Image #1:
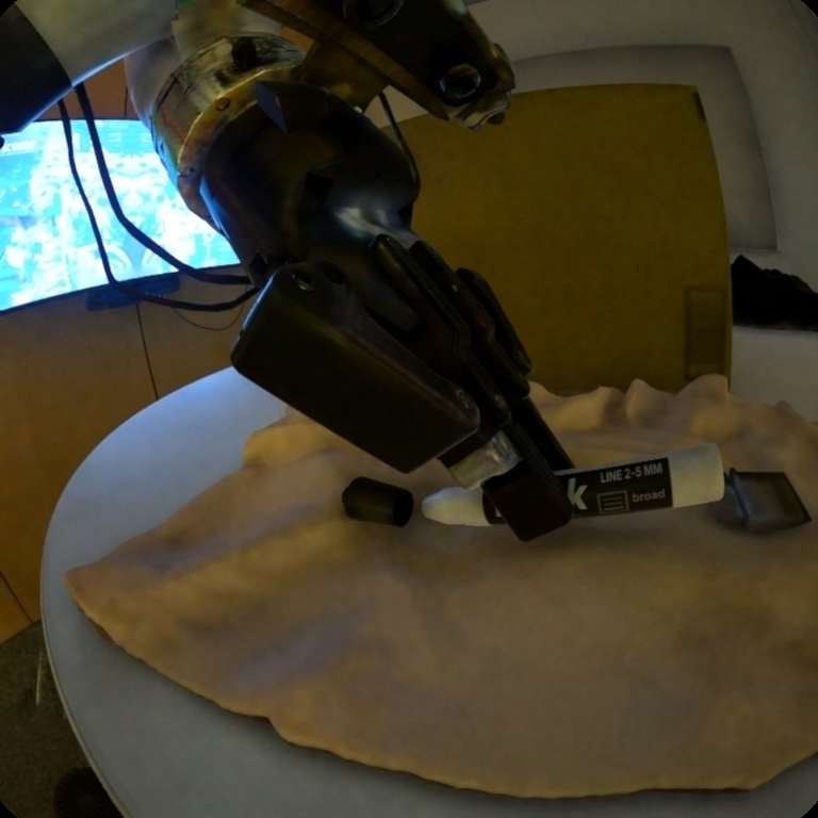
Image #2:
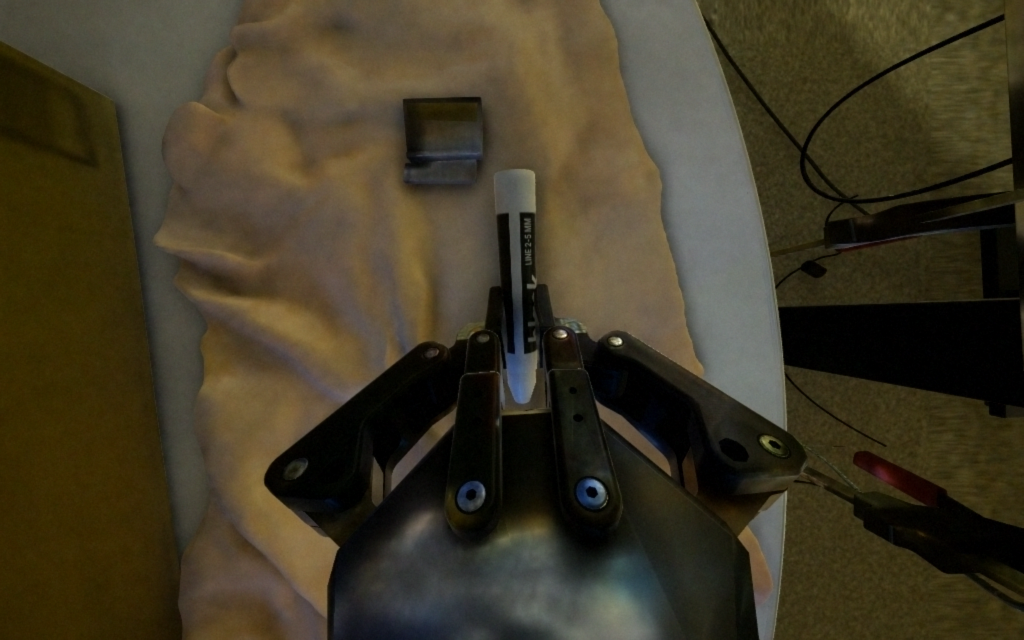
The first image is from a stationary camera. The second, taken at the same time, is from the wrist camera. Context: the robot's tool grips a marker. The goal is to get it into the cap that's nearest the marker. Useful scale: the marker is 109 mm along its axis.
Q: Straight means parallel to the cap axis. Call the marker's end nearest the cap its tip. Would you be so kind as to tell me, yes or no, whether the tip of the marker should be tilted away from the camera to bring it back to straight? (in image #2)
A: No
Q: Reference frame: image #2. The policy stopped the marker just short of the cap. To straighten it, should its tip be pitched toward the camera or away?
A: Its tip should be pitched toward the camera.
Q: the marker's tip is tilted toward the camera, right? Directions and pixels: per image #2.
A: no
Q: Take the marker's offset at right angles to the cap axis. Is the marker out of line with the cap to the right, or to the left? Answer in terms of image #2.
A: left
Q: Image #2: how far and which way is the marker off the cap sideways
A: 7.4 mm left
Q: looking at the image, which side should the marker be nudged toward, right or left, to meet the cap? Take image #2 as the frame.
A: right
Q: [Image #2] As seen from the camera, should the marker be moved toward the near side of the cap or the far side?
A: near
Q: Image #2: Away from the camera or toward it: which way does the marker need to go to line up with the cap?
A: toward
